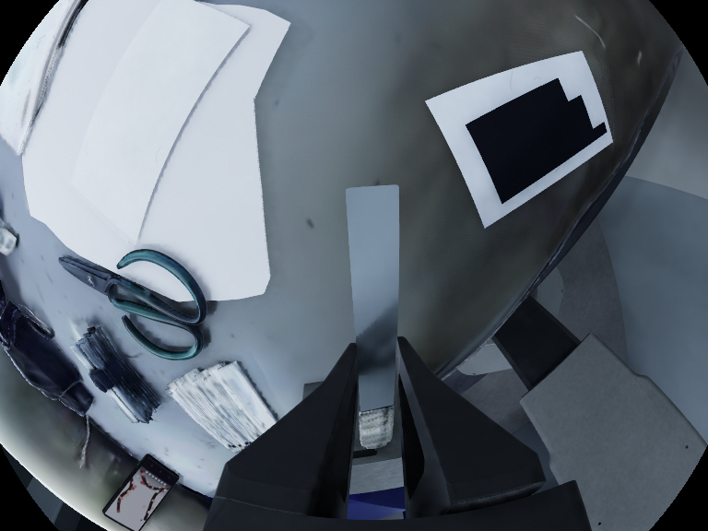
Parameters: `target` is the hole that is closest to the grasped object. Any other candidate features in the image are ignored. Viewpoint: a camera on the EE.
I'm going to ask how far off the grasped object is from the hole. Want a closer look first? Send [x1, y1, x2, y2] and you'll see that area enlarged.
[320, 350, 450, 480]
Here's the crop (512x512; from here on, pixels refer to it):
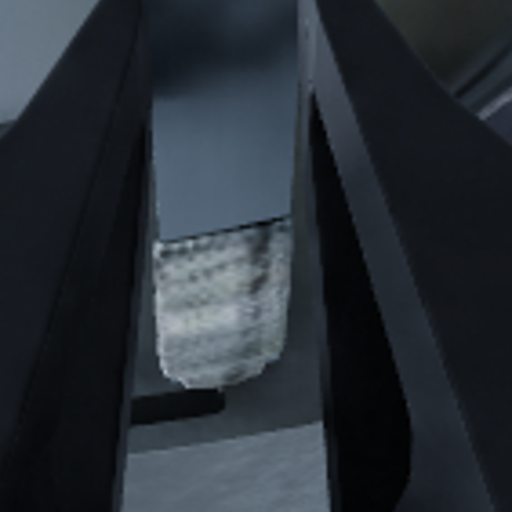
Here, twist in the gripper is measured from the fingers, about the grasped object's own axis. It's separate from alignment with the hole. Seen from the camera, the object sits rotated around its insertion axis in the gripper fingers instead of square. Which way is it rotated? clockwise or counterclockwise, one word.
counterclockwise
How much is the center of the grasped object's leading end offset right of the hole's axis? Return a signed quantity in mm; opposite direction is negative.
+11.8
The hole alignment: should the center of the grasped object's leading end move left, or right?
Left
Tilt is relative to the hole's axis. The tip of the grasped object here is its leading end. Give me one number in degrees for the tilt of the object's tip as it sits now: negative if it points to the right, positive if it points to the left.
+8.5°
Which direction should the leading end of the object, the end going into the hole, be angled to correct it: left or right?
right
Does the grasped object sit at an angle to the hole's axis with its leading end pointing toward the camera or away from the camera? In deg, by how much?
Away, 3.3°
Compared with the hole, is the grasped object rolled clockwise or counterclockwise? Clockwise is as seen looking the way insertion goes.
Counterclockwise
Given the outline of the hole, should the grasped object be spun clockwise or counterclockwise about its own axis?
Clockwise
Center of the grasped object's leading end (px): (223, 380)
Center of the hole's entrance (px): (154, 409)
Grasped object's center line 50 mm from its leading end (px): (223, 199)
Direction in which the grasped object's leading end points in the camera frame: [0.05, 0.91, 0.40]
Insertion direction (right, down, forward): [0.21, 0.90, 0.39]
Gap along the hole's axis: 3.1 mm
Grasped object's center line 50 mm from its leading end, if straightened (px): (160, 202)
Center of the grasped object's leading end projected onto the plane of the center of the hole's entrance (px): (226, 389)
